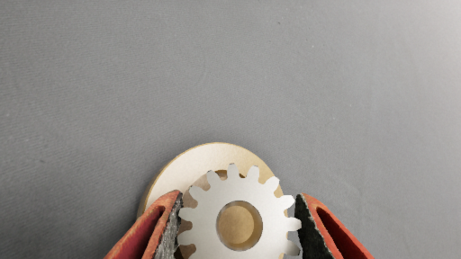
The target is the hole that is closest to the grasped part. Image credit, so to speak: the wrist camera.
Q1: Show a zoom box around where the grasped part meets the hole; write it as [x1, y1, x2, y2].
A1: [140, 69, 330, 259]
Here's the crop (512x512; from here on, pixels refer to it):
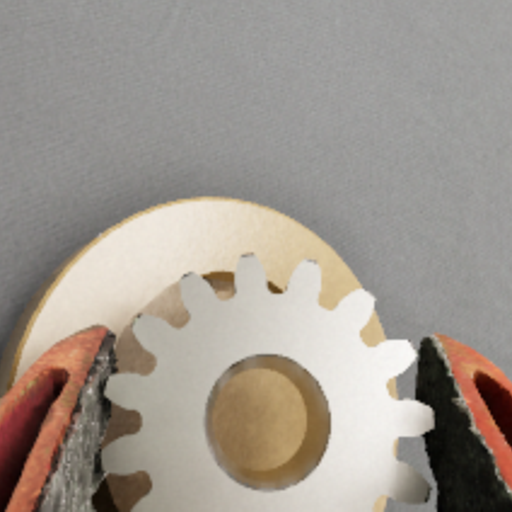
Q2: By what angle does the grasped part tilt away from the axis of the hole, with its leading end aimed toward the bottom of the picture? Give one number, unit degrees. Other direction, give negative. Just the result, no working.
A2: 0
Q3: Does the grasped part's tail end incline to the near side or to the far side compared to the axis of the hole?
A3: Near side
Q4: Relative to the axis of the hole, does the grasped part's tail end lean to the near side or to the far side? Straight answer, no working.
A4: Near side
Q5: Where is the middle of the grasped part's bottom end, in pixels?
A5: (259, 418)
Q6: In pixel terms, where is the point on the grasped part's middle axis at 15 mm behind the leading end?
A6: (263, 419)
